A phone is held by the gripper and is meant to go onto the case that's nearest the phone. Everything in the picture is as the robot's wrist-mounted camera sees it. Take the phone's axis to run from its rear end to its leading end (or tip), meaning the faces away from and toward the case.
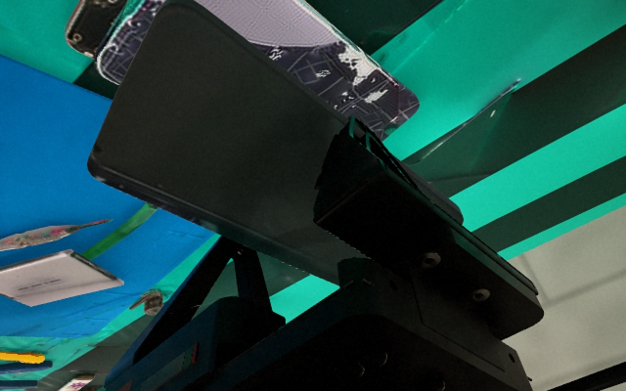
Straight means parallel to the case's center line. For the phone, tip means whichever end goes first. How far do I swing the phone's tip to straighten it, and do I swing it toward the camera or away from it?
11°, toward the camera
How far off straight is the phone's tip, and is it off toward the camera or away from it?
11°, away from the camera
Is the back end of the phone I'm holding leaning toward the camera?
Yes.
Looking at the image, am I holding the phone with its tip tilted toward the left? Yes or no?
No
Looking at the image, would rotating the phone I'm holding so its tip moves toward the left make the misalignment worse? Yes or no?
No
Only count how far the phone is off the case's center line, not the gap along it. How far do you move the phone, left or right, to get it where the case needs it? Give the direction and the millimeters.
6.4 mm right
